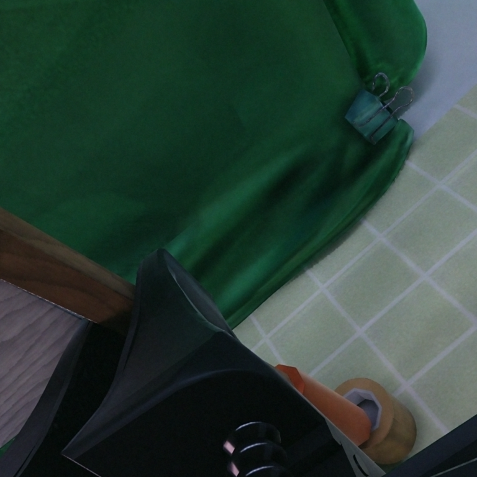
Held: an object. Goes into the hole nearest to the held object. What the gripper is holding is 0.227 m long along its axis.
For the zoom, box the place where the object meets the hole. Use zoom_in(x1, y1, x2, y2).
zoom_in(300, 357, 420, 477)
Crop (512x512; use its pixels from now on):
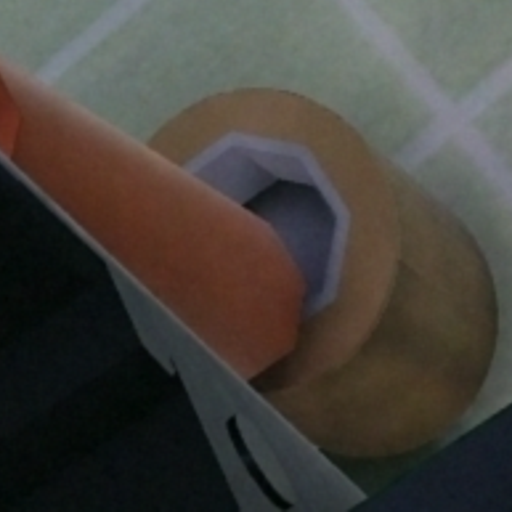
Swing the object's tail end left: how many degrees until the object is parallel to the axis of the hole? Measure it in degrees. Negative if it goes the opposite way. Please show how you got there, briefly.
Leading end at (225, 296)
30 mm back along its center line: (121, 242)
If it were straight, that would be at (103, 222)
The difference has a component of 16.2 px right
At about 10.04 px/mm, that's 16.2 / 10.04 = 1.6 mm
Its tail end leans asin(1.6 / 30) = 3° that way, so its leading end points left
=> 3
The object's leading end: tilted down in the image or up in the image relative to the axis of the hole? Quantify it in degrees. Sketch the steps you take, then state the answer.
Leading end at (225, 296)
30 mm back along its center line: (121, 242)
If it were straight, that would be at (103, 222)
The difference has a component of 23.1 px down in the image
At about 10.94 px/mm, that's 23.1 / 10.94 = 2.1 mm
Its tail end leans asin(2.1 / 30) = 4° that way, so its leading end points up in the image
=> 4° up
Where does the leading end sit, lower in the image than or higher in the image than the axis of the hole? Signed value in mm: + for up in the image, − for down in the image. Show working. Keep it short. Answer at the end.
Leading end at (225, 296), hole at (248, 235)
Gap along the axis ≈ 3.9 mm
Pushed straight in, it lands at (239, 305)
Its miss has a component of 66.9 px down in the image
Scale that way ≈ 9.84 px/mm
Offset = 66.9 / 9.84 = 6.8 mm
=> -6.8
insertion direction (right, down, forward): [0.54, 0.49, 0.69]
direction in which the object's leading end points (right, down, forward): [0.49, 0.44, 0.75]
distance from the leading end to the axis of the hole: 7.1 mm
